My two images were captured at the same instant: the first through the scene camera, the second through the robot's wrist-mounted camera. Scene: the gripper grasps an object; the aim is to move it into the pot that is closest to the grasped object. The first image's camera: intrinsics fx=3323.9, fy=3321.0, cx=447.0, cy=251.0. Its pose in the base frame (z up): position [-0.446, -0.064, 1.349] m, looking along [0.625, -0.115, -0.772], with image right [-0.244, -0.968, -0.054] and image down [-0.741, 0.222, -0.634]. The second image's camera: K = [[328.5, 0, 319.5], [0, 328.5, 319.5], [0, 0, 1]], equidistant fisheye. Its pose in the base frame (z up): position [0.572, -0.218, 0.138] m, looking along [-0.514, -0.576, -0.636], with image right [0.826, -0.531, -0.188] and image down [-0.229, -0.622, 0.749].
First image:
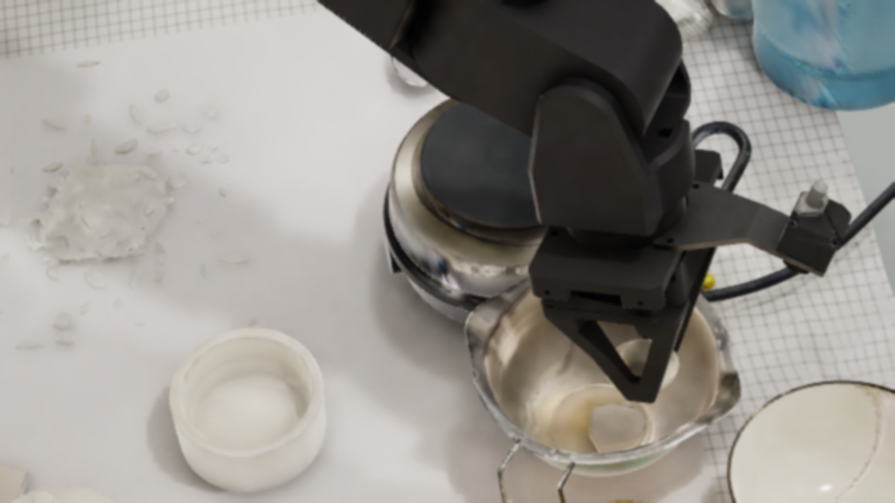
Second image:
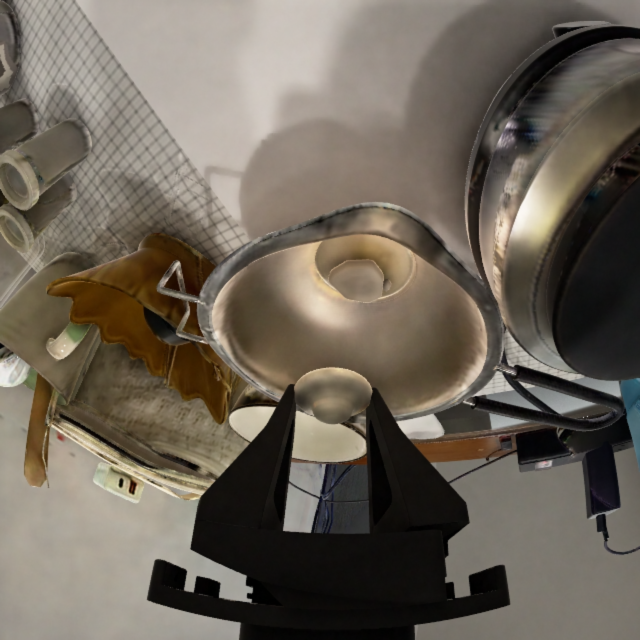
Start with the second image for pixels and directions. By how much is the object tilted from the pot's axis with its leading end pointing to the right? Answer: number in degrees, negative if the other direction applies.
-8

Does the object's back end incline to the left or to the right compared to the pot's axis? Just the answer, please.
right

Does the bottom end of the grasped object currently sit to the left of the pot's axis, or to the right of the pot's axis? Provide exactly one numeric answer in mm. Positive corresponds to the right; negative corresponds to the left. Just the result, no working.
-4.3

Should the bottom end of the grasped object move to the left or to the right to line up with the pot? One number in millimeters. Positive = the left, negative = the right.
-4.3

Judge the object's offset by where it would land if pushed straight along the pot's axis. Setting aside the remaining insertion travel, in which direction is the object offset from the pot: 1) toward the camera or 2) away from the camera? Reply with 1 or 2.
2

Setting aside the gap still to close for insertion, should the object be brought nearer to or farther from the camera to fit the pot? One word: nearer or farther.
nearer

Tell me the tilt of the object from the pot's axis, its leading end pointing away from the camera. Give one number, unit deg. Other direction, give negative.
8
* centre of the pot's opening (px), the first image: (601, 358)
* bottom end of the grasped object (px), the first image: (642, 372)
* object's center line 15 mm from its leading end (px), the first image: (639, 349)
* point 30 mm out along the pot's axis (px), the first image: (600, 320)
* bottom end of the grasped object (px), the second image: (332, 389)
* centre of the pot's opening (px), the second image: (348, 357)
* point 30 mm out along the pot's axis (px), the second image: (336, 424)
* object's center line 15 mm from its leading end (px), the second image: (332, 416)
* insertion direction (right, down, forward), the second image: [0.19, -0.75, 0.64]
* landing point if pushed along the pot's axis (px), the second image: (334, 381)
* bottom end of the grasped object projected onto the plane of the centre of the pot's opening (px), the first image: (642, 376)
